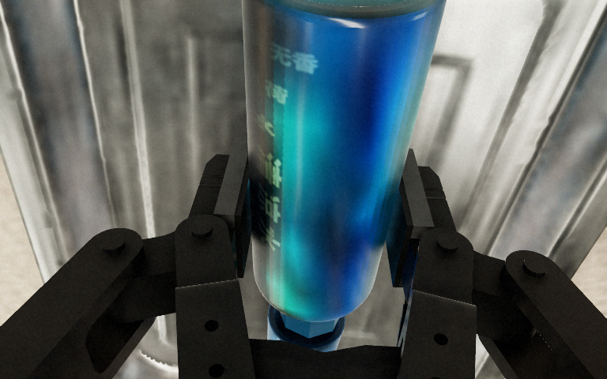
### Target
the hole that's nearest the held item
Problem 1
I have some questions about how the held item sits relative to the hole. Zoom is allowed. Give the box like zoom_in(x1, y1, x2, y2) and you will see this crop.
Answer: zoom_in(180, 79, 480, 379)
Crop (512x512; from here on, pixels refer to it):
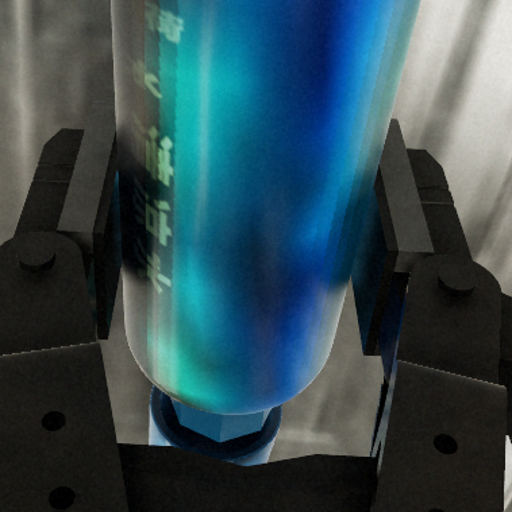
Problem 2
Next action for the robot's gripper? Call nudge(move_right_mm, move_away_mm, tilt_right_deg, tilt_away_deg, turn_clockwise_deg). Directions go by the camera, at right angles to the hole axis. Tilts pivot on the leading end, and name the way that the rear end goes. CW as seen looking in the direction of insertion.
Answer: nudge(-0.8, 1.6, 2, 7, 0)
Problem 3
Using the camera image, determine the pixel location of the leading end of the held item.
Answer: [222, 392]
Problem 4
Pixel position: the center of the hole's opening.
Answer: [216, 403]
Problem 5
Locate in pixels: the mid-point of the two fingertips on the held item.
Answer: [241, 170]
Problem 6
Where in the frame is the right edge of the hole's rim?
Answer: [273, 414]
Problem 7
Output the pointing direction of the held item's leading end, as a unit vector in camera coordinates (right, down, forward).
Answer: [-0.05, 0.70, 0.72]
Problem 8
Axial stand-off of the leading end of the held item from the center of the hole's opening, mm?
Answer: 6.3 mm
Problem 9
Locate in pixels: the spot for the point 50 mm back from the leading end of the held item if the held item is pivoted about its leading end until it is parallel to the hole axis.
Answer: [254, 215]
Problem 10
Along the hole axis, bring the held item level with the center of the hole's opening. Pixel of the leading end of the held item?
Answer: [218, 409]
